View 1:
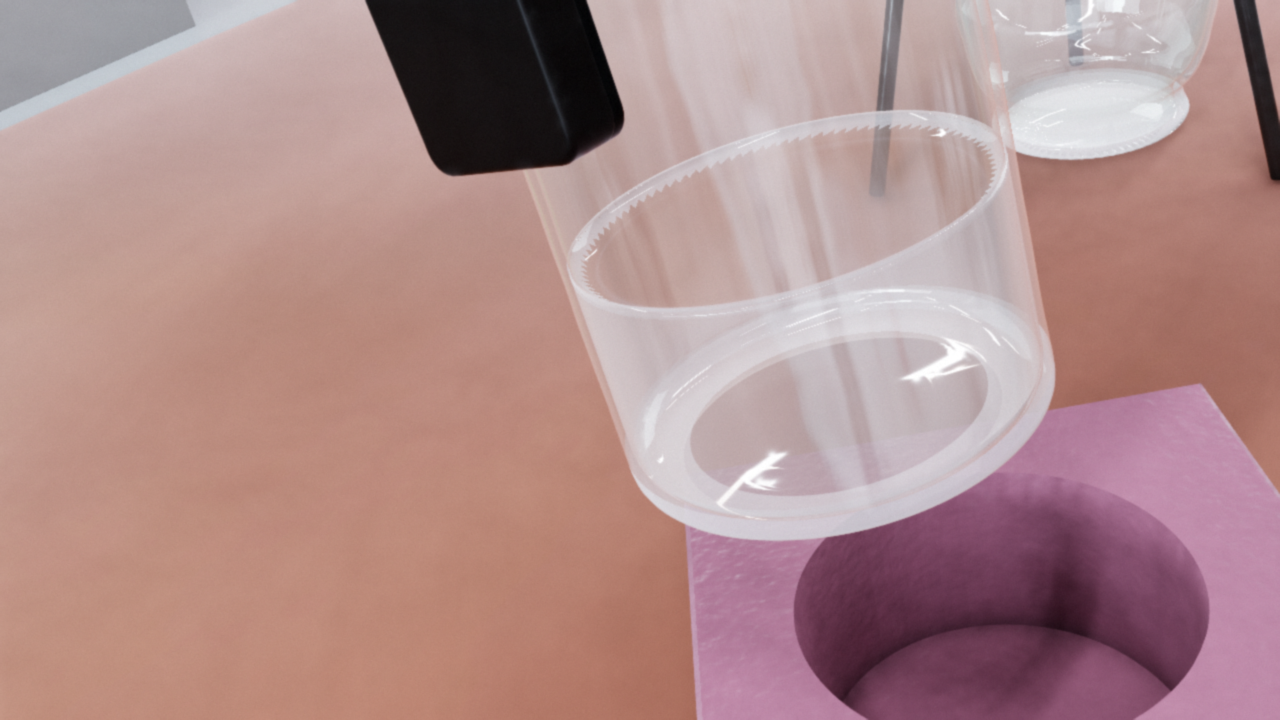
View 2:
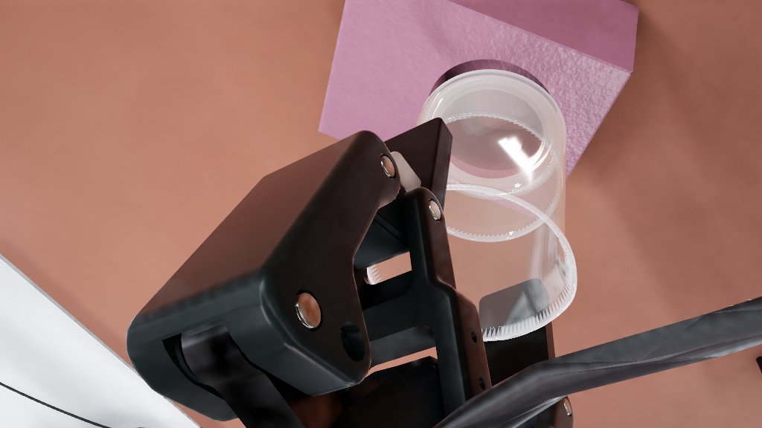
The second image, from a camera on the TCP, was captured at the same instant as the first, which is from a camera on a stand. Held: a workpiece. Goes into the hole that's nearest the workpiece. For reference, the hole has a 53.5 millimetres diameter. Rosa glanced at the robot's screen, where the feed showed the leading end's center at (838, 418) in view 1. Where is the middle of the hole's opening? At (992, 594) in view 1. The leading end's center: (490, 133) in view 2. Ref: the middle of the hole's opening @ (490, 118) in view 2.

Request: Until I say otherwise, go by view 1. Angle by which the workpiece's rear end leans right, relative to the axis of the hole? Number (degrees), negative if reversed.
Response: -5

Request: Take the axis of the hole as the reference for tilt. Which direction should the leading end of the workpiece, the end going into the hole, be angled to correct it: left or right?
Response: left

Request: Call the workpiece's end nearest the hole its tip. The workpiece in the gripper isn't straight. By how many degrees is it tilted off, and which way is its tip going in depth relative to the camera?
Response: 4°, tip toward the camera
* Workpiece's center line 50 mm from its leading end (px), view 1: (732, 28)
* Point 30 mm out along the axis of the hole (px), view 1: (974, 411)
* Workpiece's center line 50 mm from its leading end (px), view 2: (474, 221)
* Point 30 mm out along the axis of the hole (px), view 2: (474, 162)
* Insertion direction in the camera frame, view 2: [0.31, -0.65, 0.69]
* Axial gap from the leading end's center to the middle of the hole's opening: 32 mm
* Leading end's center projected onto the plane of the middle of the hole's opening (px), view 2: (506, 87)
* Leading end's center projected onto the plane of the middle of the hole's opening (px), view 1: (869, 610)

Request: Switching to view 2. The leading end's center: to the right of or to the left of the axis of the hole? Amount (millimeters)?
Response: Right, 2 mm

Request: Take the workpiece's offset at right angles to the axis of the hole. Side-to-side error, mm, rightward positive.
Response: 2 mm

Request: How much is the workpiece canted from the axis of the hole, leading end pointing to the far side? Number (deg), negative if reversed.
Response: 5

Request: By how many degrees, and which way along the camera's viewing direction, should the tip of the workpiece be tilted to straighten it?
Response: 5° toward the camera
